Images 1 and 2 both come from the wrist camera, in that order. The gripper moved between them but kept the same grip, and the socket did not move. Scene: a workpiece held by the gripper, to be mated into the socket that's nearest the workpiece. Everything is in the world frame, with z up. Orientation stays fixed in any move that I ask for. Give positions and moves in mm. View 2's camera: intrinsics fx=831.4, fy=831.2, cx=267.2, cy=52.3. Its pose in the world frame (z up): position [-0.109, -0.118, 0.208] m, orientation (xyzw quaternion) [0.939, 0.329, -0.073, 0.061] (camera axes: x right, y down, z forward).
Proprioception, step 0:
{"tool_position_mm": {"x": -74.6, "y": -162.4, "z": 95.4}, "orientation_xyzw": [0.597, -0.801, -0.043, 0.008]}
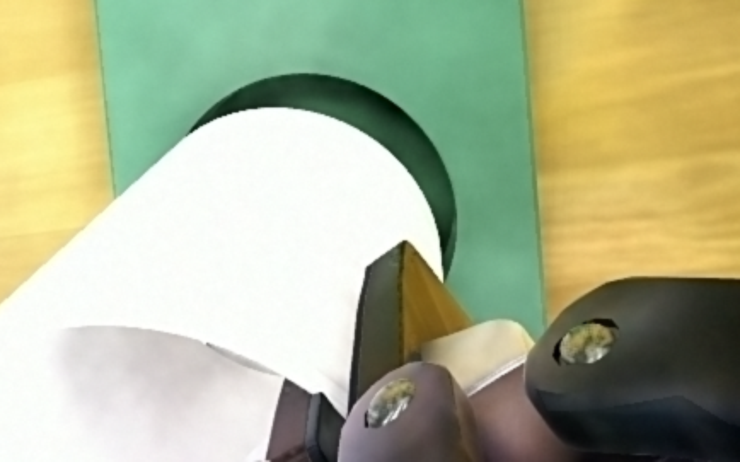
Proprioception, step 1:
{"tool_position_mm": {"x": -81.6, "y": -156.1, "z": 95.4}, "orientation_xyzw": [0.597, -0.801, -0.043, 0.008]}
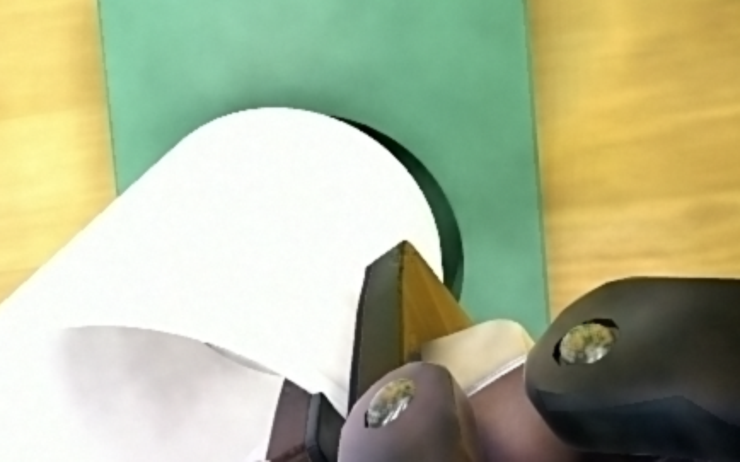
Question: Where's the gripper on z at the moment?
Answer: 95.4 mm
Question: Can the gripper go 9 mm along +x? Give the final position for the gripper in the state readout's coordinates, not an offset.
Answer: {"x": -72.6, "y": -156.1, "z": 95.4}
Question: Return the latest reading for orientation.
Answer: [0.597, -0.801, -0.043, 0.008]
